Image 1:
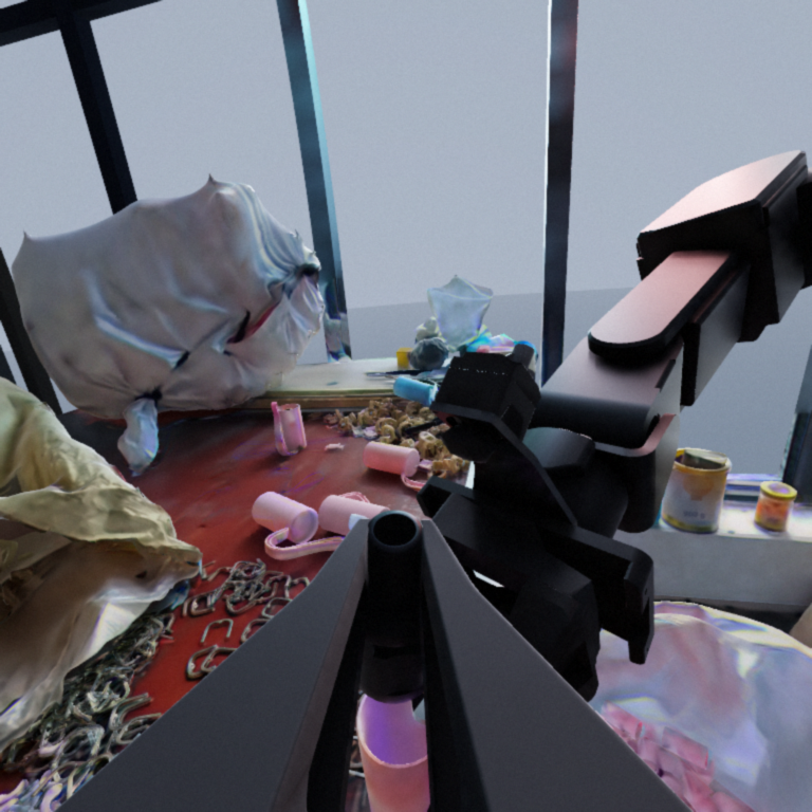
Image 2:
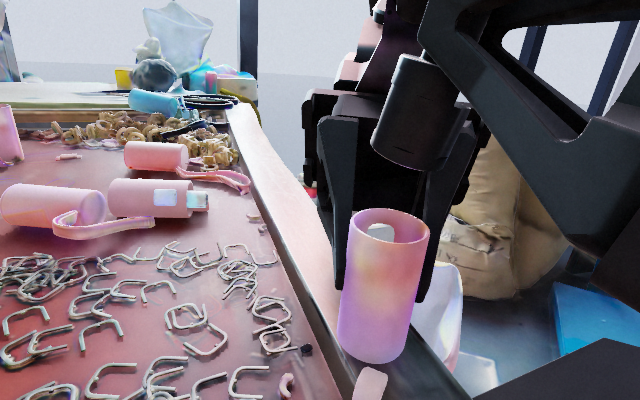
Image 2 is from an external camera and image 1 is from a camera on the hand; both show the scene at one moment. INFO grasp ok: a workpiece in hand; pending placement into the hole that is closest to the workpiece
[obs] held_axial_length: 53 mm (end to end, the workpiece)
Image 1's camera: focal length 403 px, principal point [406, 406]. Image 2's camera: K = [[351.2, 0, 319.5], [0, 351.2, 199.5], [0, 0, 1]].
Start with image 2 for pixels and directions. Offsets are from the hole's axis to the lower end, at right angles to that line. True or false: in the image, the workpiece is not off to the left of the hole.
True

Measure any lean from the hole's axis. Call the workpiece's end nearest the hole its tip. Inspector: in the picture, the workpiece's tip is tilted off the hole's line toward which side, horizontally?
Left

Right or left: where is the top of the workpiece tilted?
right

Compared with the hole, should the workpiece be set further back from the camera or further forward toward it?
Further back

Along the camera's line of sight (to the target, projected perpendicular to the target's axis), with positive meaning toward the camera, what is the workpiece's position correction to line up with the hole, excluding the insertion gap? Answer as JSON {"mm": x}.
{"mm": -1.1}

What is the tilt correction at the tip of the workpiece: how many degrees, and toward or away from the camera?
2.1° toward the camera

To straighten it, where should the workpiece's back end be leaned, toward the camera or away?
It should be leaned away from the camera.
